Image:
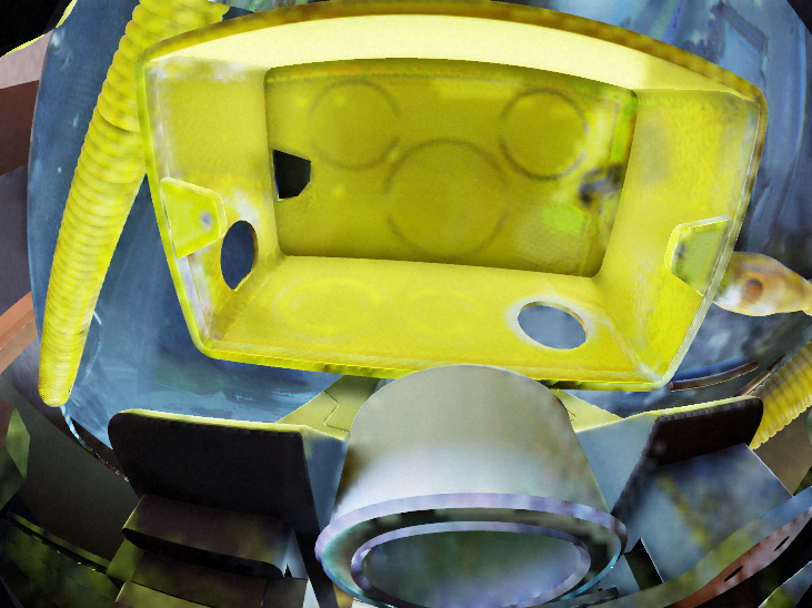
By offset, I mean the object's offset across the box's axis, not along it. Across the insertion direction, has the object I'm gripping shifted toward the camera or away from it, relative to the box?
It has shifted away from the camera.
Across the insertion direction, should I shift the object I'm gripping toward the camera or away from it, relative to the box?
I should shift it toward the camera.
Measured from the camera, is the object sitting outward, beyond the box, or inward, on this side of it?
Outward
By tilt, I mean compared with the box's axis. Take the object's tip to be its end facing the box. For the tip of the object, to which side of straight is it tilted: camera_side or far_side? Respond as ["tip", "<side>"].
["tip", "far_side"]
